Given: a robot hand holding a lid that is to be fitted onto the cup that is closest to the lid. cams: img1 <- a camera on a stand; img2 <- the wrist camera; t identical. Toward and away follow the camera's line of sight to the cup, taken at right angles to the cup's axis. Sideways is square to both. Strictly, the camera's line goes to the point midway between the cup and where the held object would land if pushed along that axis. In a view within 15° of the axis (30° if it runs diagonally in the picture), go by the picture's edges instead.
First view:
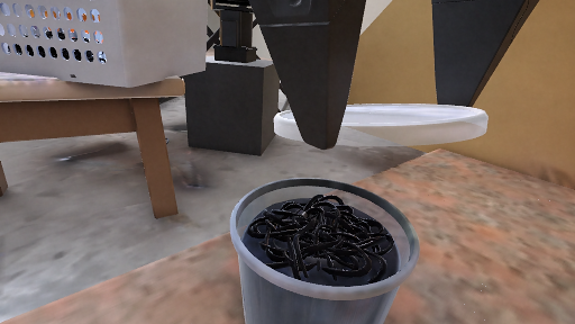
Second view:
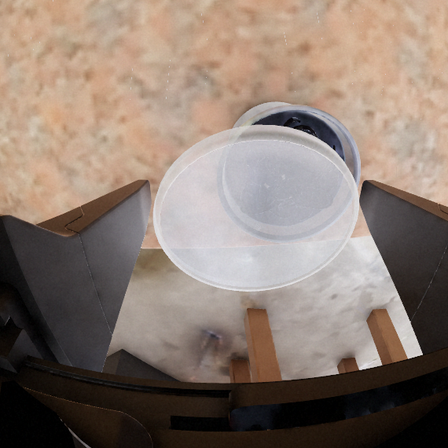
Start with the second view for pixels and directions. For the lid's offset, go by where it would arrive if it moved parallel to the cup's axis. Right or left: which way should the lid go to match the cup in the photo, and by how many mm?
Right, 21 mm
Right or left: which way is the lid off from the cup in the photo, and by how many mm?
Left, 21 mm
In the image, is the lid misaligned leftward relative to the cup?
Yes
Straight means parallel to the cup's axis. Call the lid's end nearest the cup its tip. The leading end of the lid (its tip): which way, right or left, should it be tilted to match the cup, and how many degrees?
Left, 4°
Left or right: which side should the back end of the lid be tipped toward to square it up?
Right
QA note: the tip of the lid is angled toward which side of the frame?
Right
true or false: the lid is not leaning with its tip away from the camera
true
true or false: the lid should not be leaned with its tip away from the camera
false
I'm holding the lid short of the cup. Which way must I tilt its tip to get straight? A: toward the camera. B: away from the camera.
B
